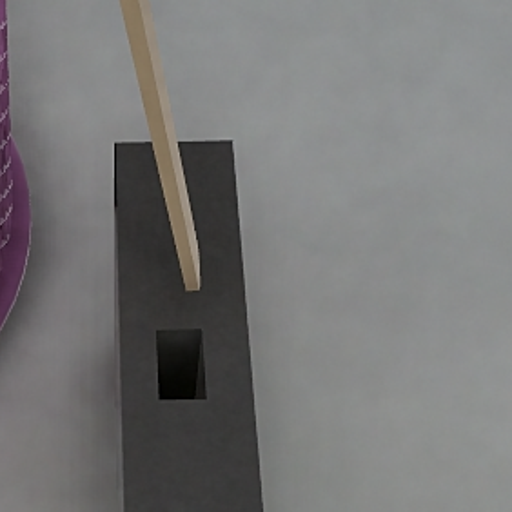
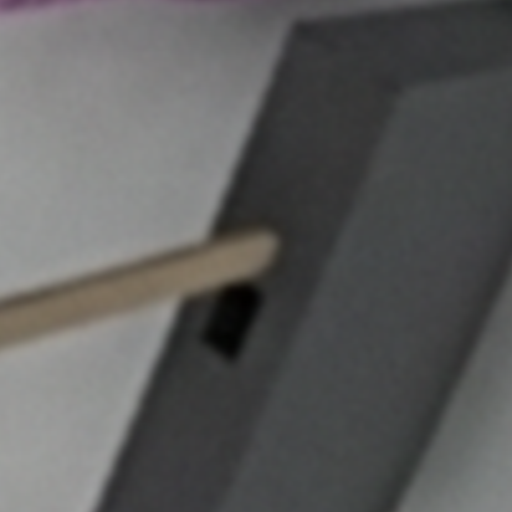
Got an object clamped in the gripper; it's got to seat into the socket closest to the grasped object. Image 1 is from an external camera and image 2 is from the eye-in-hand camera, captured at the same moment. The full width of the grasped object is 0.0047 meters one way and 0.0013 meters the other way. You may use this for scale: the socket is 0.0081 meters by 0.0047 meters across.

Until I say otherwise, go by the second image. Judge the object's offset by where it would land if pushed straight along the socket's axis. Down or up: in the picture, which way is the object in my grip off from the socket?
up

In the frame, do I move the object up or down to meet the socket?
down

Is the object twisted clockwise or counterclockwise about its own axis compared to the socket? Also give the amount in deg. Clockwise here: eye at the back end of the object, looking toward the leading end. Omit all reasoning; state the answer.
2° clockwise

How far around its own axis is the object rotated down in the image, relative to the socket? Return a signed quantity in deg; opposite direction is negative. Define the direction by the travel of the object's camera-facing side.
2

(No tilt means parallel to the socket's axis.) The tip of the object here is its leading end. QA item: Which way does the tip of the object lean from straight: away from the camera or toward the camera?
The tip leans 12° toward the camera.

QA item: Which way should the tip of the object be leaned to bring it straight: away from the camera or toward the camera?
The tip should be leaned 12° away from the camera.

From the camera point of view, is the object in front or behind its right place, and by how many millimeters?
In front, 7.7 mm

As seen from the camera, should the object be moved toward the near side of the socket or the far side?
far
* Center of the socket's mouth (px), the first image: [180, 364]
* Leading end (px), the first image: [193, 275]
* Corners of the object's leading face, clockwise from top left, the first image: [186, 254], [199, 254], [200, 296], [187, 296]
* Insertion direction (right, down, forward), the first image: [0.03, 0.54, 0.84]
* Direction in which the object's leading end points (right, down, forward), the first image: [0.17, 0.39, 0.90]
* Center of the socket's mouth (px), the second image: [231, 317]
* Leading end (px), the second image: [269, 246]
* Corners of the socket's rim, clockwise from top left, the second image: [228, 269], [265, 295], [235, 365], [199, 340]
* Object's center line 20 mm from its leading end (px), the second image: [108, 293]
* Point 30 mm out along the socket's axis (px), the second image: [32, 377]
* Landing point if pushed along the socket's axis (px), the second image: [280, 243]
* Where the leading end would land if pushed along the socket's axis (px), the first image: [192, 284]
